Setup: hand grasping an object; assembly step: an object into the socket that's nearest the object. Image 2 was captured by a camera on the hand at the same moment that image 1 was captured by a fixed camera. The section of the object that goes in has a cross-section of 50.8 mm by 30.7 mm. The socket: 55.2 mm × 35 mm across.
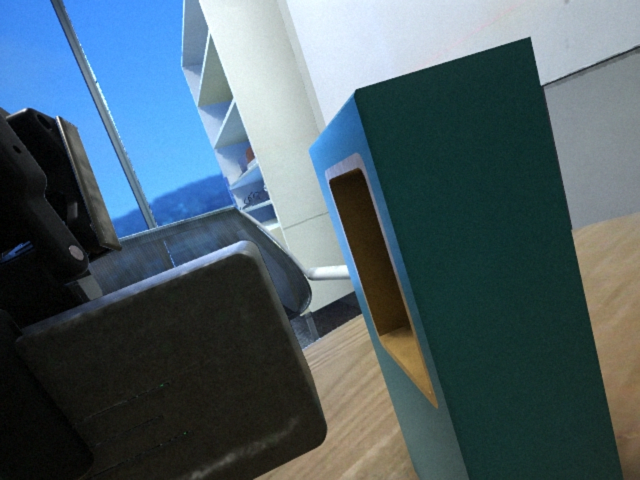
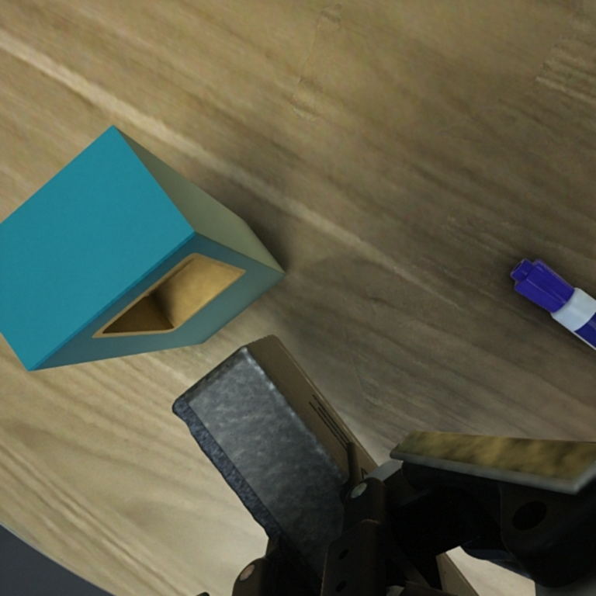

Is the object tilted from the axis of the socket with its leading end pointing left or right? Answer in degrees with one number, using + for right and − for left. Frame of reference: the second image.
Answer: -0.7
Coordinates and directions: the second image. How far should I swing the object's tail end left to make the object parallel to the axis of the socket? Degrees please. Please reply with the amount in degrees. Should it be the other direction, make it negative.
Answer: 0.7
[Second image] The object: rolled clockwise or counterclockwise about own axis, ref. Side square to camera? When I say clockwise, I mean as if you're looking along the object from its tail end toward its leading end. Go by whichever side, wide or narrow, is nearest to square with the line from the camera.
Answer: counterclockwise
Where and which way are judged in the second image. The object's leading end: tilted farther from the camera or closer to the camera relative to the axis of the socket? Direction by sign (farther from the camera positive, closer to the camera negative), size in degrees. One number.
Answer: -2.2
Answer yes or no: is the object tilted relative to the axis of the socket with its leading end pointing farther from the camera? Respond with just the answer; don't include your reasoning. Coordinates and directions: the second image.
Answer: no
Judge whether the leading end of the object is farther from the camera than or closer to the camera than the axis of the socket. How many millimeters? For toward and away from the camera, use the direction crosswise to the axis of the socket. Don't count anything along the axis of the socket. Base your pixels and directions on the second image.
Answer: 6.4 mm farther
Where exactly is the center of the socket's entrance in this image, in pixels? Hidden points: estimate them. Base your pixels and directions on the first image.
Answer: [372, 272]
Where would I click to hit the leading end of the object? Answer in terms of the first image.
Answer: [289, 325]
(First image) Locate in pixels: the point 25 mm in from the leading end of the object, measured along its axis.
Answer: [199, 365]
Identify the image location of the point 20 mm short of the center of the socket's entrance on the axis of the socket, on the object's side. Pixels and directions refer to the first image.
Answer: [303, 299]
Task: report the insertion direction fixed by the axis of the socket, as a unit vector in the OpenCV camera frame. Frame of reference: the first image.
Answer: [0.93, -0.34, 0.13]
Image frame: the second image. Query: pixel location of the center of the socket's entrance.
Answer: [180, 299]
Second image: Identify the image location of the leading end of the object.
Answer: [227, 363]
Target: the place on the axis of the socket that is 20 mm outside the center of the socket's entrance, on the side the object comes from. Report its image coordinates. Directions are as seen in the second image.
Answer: [216, 346]
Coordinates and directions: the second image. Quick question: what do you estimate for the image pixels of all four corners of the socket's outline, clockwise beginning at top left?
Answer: [98, 334], [191, 257], [241, 273], [173, 329]
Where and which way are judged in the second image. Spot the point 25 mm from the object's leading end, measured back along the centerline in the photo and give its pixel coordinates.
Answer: [272, 422]
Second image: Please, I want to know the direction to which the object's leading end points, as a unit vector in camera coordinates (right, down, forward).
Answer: [-0.62, -0.78, 0.08]
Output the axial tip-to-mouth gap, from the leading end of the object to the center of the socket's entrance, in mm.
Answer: 25.9
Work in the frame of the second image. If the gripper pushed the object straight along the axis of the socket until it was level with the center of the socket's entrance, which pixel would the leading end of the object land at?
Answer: [182, 303]
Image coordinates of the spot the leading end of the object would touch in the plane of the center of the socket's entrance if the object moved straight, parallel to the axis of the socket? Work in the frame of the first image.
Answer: [376, 291]
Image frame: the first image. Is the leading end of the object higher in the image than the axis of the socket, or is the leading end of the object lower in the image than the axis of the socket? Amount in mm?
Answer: 5.0 mm lower
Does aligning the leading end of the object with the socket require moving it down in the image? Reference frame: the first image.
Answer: no
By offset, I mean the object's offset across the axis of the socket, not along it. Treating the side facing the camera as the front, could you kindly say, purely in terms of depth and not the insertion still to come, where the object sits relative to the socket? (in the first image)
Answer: Behind it
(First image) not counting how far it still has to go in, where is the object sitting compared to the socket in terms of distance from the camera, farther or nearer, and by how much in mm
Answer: farther, 4.0 mm
